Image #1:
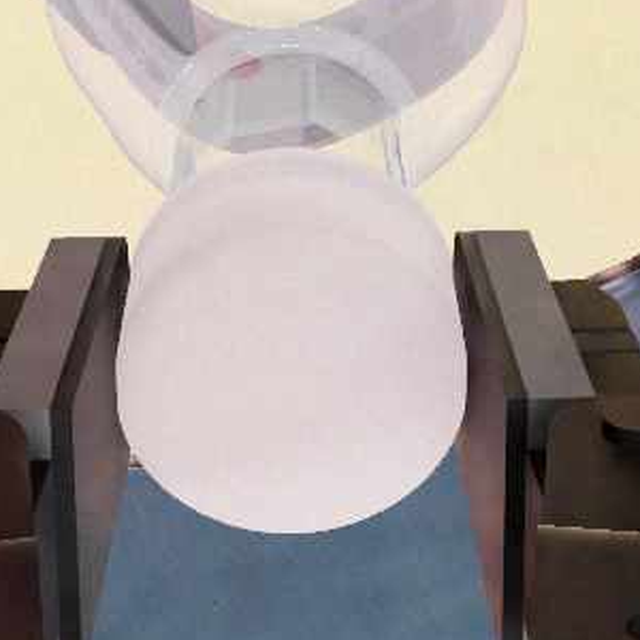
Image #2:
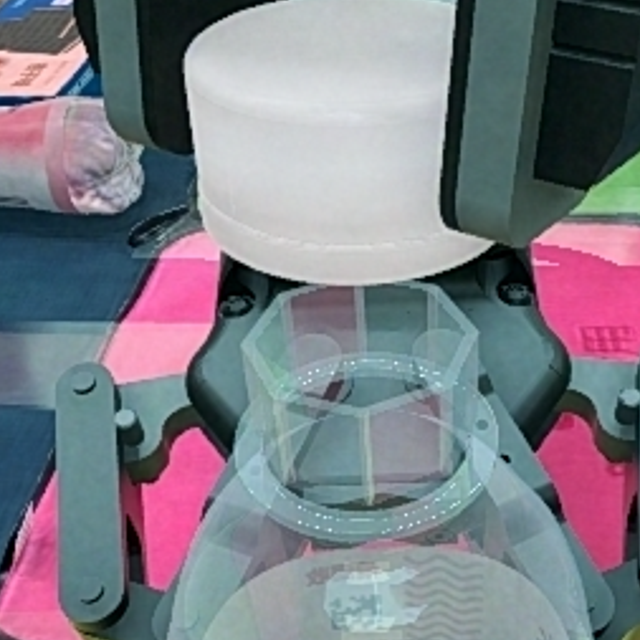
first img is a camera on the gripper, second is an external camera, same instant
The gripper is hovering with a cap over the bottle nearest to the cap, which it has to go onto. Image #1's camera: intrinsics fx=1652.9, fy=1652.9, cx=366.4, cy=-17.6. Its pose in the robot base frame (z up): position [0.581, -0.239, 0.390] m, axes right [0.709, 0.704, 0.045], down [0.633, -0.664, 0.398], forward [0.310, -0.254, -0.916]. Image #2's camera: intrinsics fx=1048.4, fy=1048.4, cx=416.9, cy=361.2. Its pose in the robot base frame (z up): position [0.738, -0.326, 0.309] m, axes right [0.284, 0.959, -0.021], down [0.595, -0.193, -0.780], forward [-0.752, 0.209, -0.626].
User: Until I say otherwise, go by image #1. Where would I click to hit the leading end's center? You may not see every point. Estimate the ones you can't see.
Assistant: (292, 292)
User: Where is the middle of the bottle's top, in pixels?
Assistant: (292, 218)
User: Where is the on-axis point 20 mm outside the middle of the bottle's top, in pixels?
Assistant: (293, 328)
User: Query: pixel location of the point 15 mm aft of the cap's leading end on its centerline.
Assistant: (292, 381)
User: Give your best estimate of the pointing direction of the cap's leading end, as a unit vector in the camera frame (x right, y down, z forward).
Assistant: [-0.04, -0.36, 0.93]
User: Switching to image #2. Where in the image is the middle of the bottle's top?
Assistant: (360, 337)
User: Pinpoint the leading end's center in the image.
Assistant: (358, 203)
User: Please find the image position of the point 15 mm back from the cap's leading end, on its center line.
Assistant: (353, 62)
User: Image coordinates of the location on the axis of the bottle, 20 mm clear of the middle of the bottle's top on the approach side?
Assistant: (349, 178)
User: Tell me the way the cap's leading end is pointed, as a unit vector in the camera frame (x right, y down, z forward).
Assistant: [0.00, 0.80, 0.59]
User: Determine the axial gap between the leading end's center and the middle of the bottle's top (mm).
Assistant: 16.3 mm
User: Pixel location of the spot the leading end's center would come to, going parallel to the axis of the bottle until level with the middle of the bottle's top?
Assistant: (366, 329)
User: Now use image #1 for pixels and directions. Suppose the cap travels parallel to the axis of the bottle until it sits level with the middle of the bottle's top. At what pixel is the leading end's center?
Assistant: (291, 206)
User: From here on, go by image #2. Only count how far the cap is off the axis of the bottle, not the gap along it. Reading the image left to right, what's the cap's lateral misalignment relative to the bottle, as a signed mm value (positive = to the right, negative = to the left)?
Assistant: +0.7 mm
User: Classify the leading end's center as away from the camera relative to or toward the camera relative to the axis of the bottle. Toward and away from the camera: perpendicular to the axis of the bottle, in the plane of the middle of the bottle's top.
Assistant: away
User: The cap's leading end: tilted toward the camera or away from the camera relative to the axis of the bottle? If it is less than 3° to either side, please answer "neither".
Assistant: neither
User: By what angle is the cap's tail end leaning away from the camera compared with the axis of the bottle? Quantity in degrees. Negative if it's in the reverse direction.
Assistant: 2
